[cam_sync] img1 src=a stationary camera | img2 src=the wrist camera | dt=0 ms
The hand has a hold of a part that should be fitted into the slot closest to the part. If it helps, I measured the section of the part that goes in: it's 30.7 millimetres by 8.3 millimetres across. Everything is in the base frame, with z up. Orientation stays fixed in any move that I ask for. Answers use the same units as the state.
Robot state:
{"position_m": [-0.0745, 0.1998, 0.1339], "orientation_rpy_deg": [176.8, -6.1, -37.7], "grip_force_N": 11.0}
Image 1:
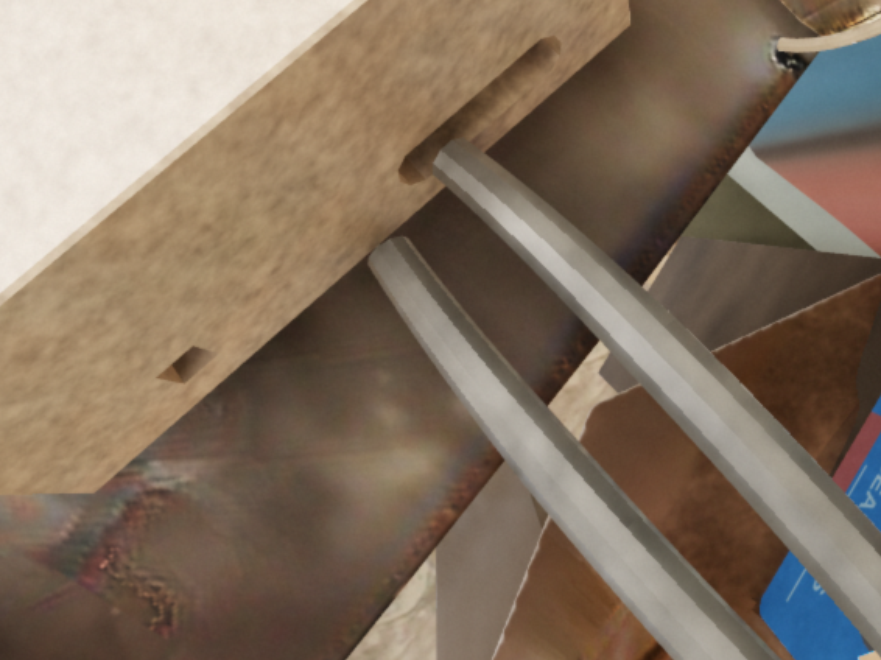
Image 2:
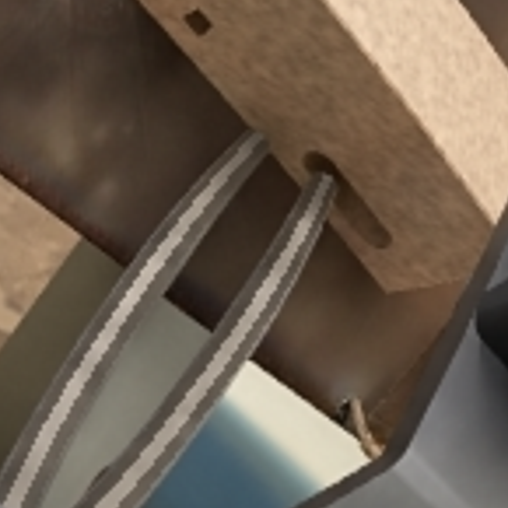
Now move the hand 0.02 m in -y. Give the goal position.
[-0.0745, 0.1798, 0.1339]
